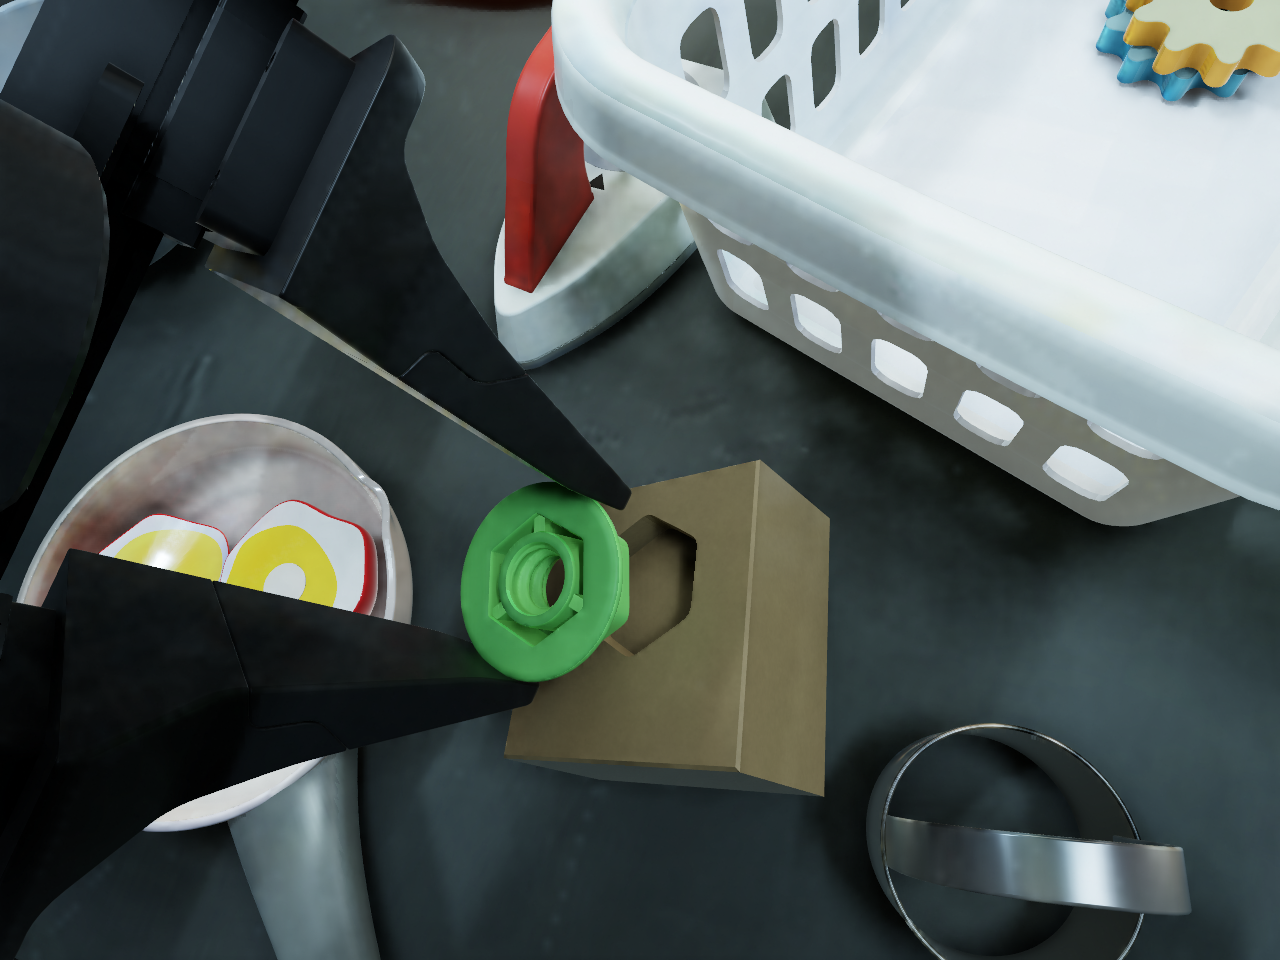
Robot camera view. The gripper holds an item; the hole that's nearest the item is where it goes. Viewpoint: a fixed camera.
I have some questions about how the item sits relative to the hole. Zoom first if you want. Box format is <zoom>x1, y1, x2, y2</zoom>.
<zoom>450, 510, 740, 800</zoom>
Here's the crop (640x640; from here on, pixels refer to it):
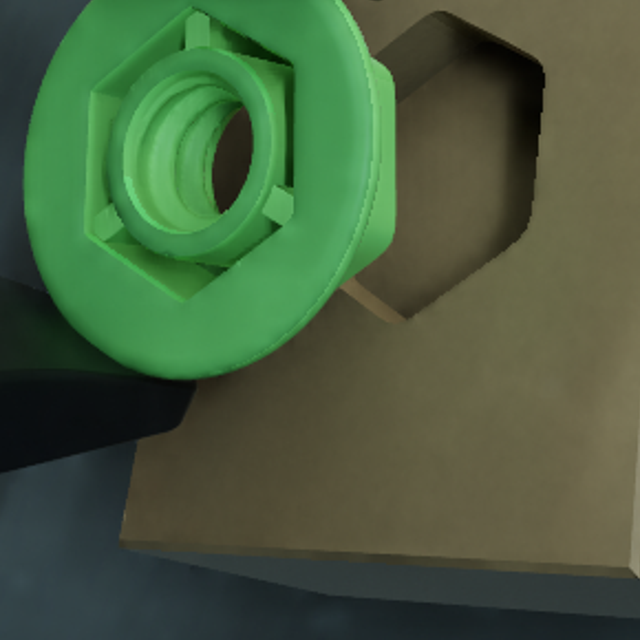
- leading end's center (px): [275, 168]
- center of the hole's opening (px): [416, 160]
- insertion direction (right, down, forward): [0.61, 0.41, 0.68]
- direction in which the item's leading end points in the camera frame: [0.51, 0.23, 0.83]
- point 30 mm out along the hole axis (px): [170, 32]
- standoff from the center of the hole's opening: 10 mm
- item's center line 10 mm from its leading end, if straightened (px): [191, 129]
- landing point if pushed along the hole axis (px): [353, 205]

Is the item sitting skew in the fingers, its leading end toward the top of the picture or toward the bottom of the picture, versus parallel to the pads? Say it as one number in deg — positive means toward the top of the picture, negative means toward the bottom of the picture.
0

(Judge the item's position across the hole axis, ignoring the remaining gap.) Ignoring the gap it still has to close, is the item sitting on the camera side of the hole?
No

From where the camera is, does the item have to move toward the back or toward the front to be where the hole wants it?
front

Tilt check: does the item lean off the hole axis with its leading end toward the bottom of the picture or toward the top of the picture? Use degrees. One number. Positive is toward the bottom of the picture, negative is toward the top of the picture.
-8

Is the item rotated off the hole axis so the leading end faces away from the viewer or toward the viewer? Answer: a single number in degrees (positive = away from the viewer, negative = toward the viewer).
13

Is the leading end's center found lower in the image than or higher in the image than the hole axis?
lower

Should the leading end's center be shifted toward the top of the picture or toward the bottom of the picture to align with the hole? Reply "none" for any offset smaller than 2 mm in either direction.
up
